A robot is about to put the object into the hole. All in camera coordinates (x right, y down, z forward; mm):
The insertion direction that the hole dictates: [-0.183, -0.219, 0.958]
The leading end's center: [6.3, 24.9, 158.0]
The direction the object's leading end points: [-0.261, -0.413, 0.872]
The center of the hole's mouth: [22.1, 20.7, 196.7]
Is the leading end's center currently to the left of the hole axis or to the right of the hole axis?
left
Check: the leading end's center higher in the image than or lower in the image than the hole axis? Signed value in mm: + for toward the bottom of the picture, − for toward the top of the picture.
-5
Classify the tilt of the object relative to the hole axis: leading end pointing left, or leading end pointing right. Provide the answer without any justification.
left
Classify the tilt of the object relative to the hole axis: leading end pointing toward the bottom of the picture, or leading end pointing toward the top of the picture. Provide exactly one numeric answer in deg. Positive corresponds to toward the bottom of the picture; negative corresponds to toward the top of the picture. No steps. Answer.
-12
